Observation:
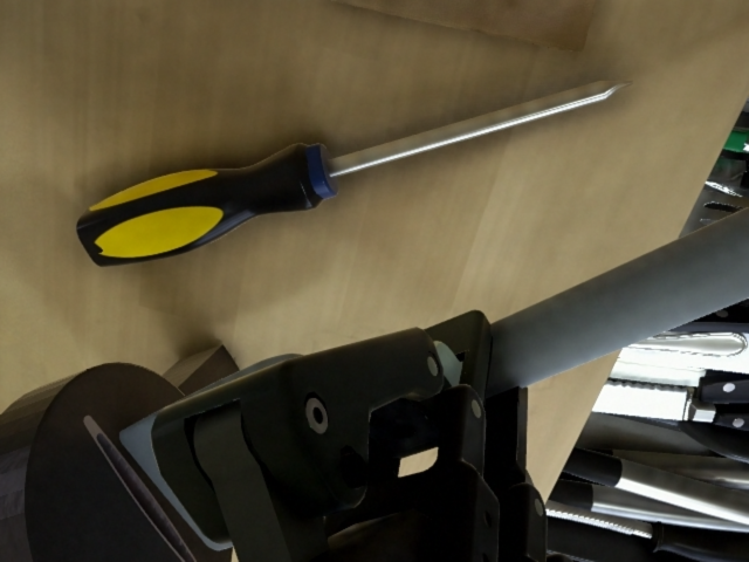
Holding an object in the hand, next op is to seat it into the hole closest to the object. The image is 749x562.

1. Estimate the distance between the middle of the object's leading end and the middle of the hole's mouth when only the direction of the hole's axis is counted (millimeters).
3.1 mm
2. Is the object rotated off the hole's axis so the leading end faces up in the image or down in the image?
down
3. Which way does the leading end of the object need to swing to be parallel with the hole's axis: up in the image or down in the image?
up
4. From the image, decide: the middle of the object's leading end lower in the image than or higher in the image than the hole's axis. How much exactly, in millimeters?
higher, 0.7 mm
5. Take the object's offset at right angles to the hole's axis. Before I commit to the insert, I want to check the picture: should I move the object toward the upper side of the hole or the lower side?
Move it toward the lower side in the picture.
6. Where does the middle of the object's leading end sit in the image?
(165, 496)
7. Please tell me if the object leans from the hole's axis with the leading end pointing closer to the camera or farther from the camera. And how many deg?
farther, 1 degree
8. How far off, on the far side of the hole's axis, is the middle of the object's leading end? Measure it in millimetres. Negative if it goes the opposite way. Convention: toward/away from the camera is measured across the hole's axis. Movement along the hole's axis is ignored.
5.3
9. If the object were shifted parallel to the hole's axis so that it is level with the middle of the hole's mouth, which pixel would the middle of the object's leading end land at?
(157, 498)
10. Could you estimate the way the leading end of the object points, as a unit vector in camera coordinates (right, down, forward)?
[-0.85, 0.41, 0.33]
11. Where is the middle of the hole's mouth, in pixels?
(147, 503)
